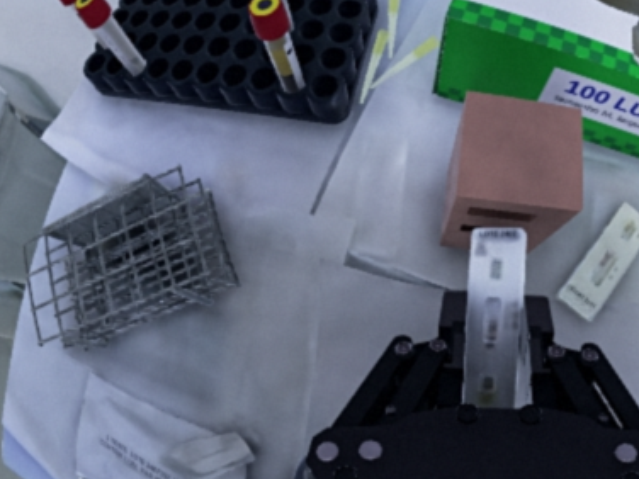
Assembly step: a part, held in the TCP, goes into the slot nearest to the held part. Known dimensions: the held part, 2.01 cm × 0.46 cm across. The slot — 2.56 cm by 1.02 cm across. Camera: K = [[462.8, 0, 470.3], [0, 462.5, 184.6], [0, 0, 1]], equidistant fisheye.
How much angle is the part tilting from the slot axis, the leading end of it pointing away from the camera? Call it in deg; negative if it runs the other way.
+2
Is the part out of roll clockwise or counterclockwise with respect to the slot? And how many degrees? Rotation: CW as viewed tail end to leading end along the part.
22° counterclockwise
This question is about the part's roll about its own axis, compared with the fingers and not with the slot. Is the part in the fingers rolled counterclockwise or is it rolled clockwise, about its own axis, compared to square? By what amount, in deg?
15° counterclockwise
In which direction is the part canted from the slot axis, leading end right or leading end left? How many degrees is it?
0°
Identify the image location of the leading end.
(499, 229)
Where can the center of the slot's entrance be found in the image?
(501, 214)
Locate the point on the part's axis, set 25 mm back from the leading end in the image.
(495, 295)
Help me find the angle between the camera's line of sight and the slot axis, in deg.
73
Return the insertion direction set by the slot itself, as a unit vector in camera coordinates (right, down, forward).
[0.09, -0.93, 0.35]
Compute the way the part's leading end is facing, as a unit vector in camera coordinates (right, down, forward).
[0.08, -0.92, 0.38]
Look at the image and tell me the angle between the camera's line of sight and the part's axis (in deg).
73
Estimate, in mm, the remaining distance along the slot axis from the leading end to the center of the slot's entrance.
5.8 mm
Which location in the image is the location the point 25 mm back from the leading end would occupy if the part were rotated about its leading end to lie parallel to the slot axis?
(494, 295)
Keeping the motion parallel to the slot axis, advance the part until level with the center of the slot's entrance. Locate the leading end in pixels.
(500, 214)
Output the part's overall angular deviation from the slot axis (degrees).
2
